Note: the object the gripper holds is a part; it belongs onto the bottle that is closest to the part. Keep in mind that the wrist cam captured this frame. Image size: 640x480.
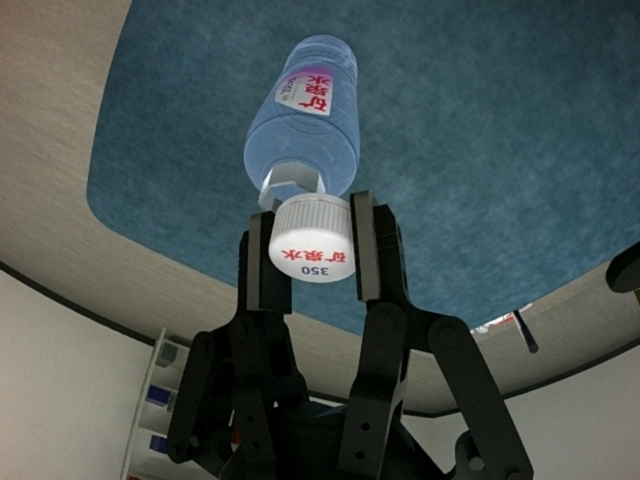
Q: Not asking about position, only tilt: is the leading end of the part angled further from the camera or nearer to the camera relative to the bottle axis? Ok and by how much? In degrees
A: Nearer, 3 degrees
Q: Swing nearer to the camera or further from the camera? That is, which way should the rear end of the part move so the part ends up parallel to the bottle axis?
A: Nearer
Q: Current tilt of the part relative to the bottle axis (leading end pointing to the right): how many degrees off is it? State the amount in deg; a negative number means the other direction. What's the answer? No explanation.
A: 0
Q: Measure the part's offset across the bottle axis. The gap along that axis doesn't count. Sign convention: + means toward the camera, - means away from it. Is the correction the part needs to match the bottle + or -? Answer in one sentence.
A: The correction is -.
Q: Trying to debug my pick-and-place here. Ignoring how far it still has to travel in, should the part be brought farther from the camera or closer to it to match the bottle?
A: Farther
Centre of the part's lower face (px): (318, 223)
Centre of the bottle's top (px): (290, 206)
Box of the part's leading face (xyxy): [275, 192, 362, 249]
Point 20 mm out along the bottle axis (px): (282, 242)
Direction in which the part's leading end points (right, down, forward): [0.10, -0.79, 0.60]
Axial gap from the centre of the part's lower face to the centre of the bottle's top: 12.6 mm
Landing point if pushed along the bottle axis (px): (321, 200)
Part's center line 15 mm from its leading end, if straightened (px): (314, 254)
